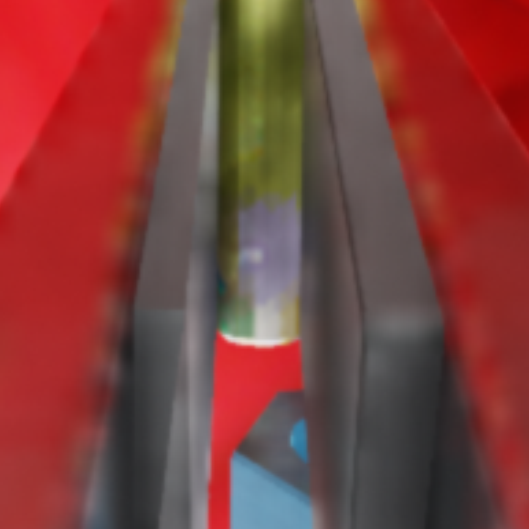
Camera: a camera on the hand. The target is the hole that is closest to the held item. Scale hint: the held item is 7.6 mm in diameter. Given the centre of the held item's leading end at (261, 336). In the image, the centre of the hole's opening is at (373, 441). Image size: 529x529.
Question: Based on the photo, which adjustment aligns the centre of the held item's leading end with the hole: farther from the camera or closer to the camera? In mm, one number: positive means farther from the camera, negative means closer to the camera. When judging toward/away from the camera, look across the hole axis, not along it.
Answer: -6.5
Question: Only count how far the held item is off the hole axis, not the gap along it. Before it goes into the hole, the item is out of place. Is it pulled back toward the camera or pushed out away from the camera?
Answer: Pushed out
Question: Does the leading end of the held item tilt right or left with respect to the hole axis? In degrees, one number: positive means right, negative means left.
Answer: 1
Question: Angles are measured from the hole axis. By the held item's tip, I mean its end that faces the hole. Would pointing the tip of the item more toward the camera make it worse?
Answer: Yes
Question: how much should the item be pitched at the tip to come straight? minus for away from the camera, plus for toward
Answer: -9°
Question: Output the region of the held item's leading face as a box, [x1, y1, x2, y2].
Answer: [216, 325, 306, 348]
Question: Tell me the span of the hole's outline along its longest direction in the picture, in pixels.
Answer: 168 px
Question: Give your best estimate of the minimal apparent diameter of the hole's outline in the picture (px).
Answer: 80 px
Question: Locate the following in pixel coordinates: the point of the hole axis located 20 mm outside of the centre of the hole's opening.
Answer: (388, 196)
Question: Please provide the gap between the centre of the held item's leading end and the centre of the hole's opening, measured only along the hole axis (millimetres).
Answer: 5.5 mm
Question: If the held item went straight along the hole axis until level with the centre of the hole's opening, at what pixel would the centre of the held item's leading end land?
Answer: (259, 396)
